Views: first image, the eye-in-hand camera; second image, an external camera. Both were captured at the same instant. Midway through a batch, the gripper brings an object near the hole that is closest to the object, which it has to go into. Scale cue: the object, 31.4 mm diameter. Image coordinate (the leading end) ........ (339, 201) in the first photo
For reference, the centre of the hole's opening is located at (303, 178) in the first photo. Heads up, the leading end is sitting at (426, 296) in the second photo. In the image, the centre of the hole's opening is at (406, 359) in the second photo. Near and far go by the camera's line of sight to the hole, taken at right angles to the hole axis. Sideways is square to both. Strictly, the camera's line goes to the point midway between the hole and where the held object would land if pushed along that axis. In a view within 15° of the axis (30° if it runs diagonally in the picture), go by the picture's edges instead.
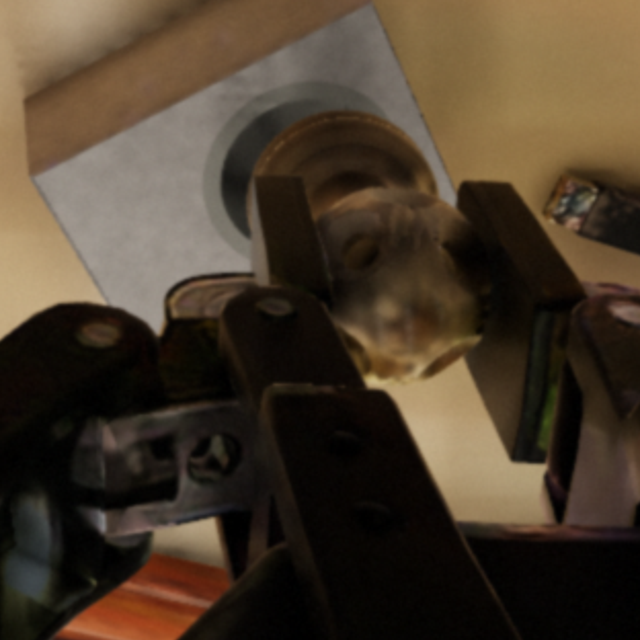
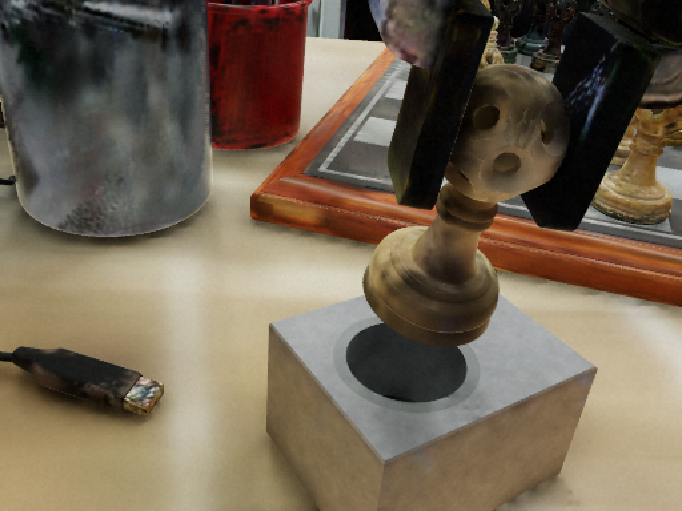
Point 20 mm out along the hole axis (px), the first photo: (330, 224)
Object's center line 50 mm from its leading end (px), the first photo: (397, 297)
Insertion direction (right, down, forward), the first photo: [-0.09, -0.39, 0.92]
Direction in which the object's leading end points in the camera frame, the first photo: [0.04, -0.21, 0.98]
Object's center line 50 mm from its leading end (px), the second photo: (507, 113)
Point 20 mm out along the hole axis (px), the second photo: (416, 297)
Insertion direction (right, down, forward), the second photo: [-0.08, 0.85, 0.52]
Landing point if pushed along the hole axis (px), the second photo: (412, 377)
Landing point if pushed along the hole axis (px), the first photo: (303, 144)
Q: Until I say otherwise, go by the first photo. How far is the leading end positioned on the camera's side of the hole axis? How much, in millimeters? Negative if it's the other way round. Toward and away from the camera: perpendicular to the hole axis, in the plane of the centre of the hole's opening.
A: 6
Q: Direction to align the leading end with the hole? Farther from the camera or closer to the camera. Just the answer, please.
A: Farther
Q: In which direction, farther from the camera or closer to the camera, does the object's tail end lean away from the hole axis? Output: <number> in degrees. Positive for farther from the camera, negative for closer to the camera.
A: -13
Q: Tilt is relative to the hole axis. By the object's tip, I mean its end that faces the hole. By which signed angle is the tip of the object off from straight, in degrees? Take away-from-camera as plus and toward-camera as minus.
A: +13°
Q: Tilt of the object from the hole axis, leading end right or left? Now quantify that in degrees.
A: Right, 1°
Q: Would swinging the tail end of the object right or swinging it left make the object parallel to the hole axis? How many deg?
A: Right, 1°
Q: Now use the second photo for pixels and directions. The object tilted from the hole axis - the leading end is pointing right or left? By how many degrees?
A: Left, 10°
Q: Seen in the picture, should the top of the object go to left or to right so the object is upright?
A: left
